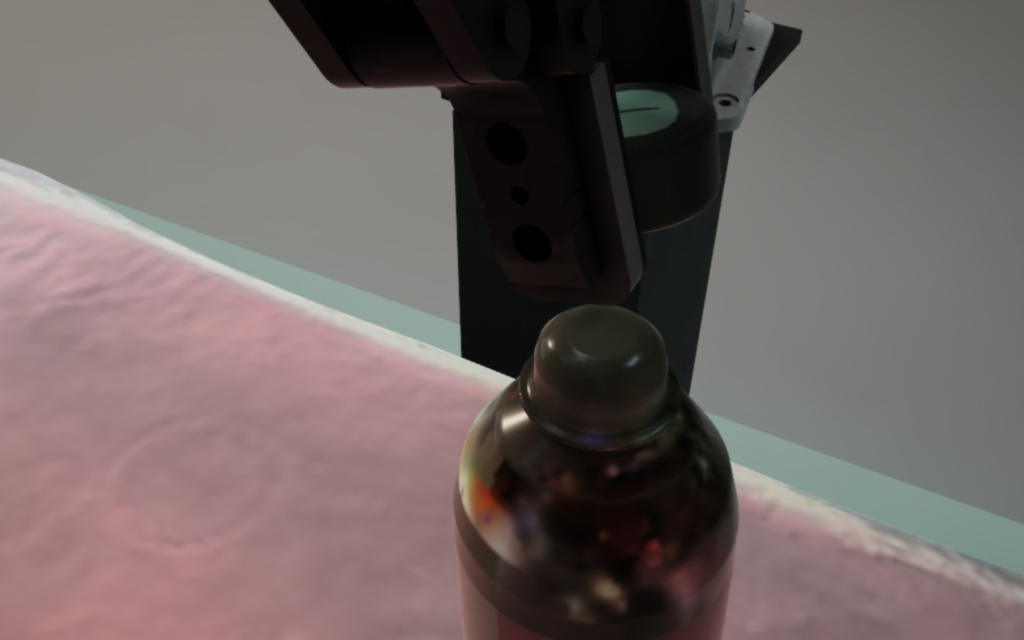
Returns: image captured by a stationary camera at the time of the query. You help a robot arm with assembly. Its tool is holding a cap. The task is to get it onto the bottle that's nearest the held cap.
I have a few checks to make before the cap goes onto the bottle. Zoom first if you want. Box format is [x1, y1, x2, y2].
[470, 70, 910, 510]
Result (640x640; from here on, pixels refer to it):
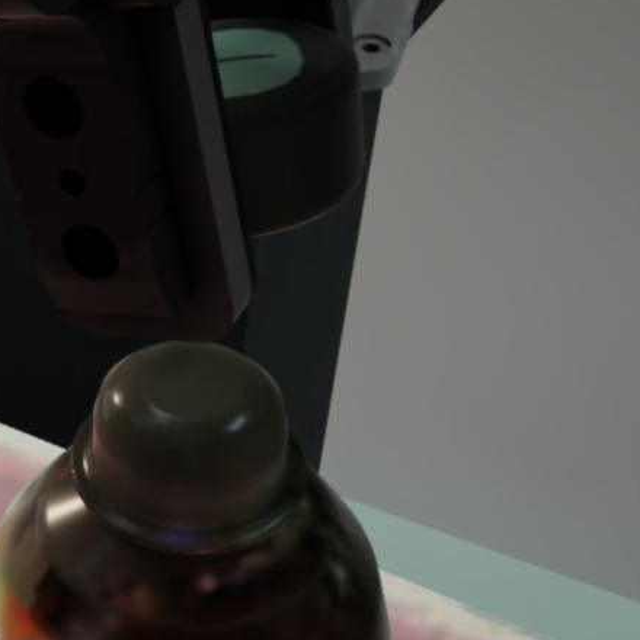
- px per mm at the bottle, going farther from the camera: 5.0
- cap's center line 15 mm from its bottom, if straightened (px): (245, 69)
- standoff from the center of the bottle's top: 32.8 mm

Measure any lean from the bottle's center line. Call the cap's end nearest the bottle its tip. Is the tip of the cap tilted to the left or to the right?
The tip is tilted to the right.

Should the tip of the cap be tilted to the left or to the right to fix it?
The tip should be tilted to the left.
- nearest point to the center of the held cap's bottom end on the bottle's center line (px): (210, 172)

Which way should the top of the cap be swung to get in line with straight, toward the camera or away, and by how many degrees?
Toward the camera, 5°

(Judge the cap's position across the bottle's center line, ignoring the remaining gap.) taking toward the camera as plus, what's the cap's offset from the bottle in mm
+2.2 mm

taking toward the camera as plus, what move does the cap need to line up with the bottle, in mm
-2.2 mm
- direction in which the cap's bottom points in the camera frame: [0.13, 0.82, 0.56]
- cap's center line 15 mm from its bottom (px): (226, 63)
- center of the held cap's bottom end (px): (234, 184)

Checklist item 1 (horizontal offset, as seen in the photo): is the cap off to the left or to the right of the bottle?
Right
